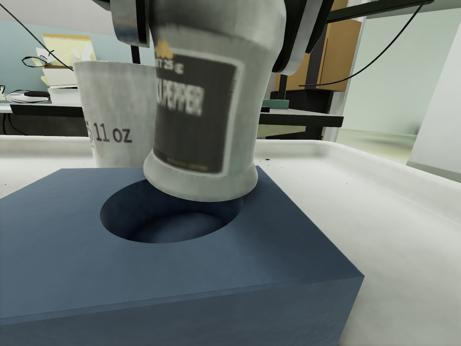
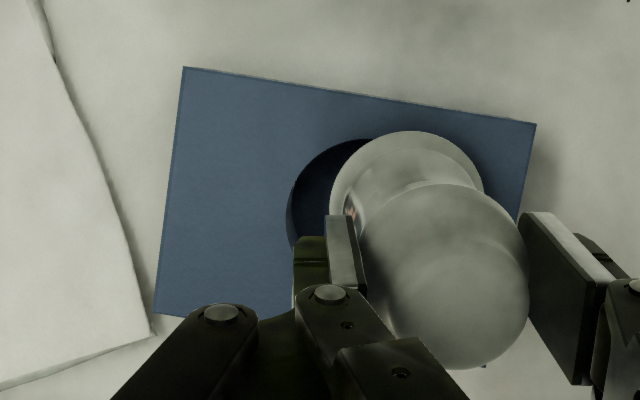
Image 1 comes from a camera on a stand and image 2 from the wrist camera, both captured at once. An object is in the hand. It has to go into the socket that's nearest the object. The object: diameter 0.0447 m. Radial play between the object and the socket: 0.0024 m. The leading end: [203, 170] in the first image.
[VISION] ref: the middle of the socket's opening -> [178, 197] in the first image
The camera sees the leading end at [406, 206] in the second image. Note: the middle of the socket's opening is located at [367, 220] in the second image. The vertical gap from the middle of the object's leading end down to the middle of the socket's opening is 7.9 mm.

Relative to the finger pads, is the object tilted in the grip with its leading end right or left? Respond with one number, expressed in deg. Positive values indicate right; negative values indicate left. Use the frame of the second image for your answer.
0.1

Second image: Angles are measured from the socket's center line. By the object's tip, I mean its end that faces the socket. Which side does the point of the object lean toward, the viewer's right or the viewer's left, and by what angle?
The viewer's left, 4.6°

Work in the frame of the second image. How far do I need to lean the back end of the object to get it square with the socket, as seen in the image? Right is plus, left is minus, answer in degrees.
-4.6°

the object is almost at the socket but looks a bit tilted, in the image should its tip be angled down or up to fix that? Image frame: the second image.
its tip should be angled down.

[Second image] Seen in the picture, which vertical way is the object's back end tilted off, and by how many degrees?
Down, 7.6°

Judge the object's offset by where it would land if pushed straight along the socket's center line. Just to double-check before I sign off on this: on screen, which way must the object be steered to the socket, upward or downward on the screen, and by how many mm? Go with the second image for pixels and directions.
Downward, 5.8 mm

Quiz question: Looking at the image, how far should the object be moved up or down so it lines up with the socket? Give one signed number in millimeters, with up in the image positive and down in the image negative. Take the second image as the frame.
-5.8 mm

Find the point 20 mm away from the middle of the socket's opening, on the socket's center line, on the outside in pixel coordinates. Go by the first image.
[174, 145]

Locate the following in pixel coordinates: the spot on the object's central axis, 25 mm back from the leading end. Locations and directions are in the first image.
[210, 107]

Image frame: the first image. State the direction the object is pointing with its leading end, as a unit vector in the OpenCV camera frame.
[-0.16, 0.88, 0.44]

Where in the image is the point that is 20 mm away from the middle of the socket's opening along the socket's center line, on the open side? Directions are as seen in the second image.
[369, 234]

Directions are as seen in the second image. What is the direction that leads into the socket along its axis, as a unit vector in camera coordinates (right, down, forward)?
[0.04, -0.16, 0.99]

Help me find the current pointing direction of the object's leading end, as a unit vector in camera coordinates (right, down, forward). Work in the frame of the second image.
[-0.04, -0.29, 0.96]

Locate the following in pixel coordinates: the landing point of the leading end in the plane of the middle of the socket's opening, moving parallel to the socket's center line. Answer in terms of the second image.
[404, 201]

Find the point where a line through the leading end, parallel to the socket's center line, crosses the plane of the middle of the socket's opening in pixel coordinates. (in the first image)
[203, 187]
